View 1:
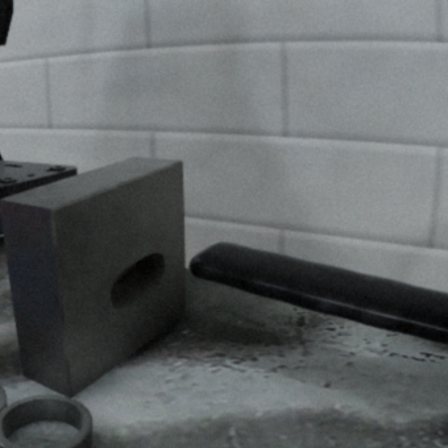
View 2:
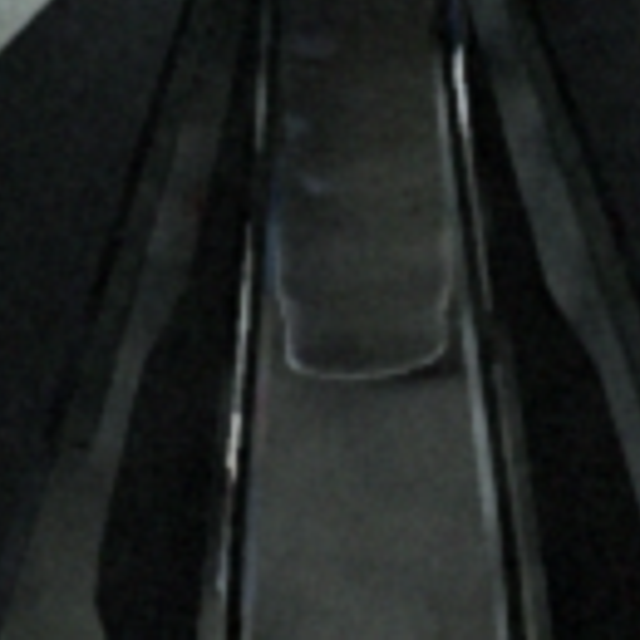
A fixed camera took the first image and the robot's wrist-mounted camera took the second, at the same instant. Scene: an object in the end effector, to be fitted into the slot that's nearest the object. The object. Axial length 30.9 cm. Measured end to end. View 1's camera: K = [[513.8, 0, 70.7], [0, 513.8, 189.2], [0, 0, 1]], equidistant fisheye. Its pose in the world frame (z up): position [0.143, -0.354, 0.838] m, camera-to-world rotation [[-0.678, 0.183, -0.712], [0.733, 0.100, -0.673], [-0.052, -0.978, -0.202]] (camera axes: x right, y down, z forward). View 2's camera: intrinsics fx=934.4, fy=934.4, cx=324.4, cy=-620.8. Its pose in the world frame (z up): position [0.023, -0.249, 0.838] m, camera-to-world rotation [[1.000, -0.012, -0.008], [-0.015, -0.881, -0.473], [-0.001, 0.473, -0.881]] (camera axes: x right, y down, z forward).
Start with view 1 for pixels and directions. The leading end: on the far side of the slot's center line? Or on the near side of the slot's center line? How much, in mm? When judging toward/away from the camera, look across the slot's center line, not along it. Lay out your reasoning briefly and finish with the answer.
View 1: leading end at (201, 255), slot at (139, 279)
View 2: leading end at (366, 353), slot at (423, 323)
Let g be the gap along the axis, d the offset away from view 1's camera, and s the offset downward in view 1
s ≈ -10.1 mm
In view 1 it looks 14.9 mm out along the axis: 0.84 g + 0.54 d + 0.02 s = 14.9
In view 2 it looks -7.0 mm across the axis (right is positive): -0.98 d + 0.21 s = -7.0
Solving: g = 14.8 mm, d = 5.0 mm
=> Far side, 5.0 mm

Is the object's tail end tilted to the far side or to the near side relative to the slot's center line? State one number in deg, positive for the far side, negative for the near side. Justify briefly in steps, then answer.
If it were straight, the object would be seen about 63° from end-on
It's seen about 66° from end-on
Its tail end leans 66 - 63 = 3° to the far side, so its leading end points to the near side
=> +3

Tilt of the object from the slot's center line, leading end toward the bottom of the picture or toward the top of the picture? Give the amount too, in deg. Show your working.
Leading end at (201, 255)
50 mm back along its center line: (381, 301)
If it were straight, that would be at (383, 289)
The difference has a component of 12.1 px toward the bottom of the picture
At about 4.29 px/mm, that's 12.1 / 4.29 = 2.8 mm
Its tail end leans asin(2.8 / 50) = 3° that way, so its leading end points toward the top of the picture
=> Up, 3°

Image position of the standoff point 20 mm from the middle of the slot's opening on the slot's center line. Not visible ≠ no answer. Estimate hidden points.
(202, 294)

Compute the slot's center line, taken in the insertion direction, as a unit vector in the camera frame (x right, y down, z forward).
[-0.73, -0.10, 0.67]

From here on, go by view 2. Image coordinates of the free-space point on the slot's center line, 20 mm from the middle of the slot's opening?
(429, 263)

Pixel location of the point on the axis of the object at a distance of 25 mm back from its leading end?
(363, 251)

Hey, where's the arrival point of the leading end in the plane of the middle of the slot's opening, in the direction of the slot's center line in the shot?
(365, 395)

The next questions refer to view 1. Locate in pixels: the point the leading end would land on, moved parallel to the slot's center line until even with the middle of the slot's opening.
(156, 246)
